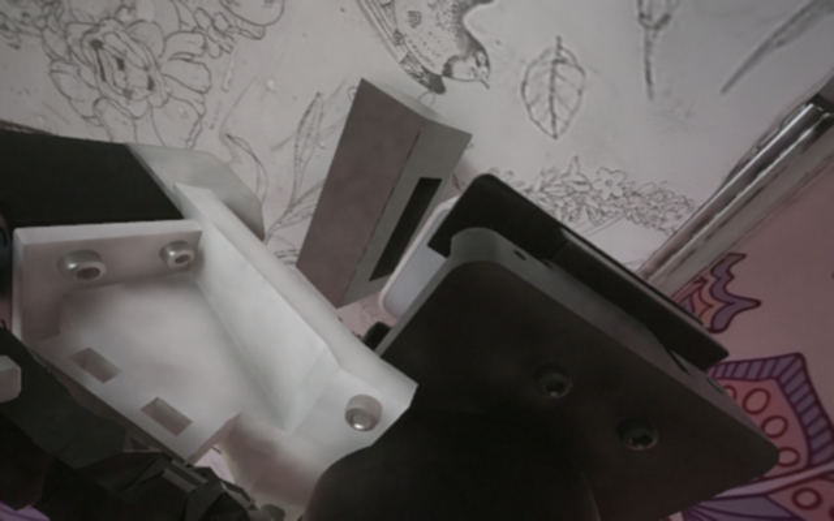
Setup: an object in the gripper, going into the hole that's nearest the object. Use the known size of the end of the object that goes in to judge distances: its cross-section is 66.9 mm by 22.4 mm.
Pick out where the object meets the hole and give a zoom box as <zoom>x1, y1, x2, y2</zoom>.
<zoom>260, 100, 510, 350</zoom>
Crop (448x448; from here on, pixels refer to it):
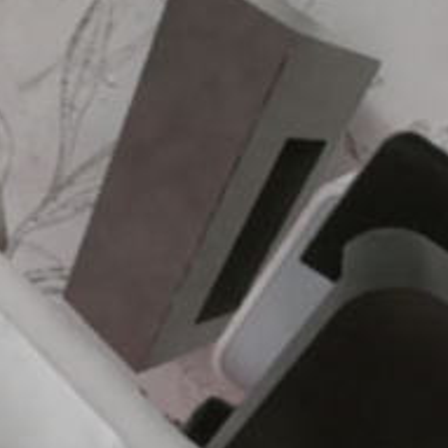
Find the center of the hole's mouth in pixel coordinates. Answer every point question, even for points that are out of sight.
[258, 236]
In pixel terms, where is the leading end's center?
[275, 266]
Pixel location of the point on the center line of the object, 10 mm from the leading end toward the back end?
[304, 289]
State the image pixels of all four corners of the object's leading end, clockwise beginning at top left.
[323, 179], [348, 168], [239, 330], [205, 359]
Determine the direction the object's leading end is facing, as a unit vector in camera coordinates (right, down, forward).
[-0.78, -0.61, 0.12]
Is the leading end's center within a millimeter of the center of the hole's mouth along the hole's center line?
no
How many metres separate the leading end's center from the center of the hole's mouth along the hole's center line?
0.0180 m
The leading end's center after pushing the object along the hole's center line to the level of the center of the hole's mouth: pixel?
[228, 227]
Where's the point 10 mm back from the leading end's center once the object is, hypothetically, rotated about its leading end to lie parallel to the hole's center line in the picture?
[302, 289]
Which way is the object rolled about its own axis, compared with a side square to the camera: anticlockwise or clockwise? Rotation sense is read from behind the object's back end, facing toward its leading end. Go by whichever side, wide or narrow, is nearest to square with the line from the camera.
anticlockwise
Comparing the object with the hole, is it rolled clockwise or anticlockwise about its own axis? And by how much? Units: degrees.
clockwise, 1°
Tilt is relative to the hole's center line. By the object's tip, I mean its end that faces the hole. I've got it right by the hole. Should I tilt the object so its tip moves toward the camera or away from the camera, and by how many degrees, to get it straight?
Tip away from the camera, 13°
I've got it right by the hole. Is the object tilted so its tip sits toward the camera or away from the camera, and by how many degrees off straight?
Tip toward the camera, 13°
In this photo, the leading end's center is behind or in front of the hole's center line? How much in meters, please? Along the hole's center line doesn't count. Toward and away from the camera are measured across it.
in front, 0.0186 m
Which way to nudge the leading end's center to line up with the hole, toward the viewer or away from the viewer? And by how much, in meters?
away, 0.0186 m
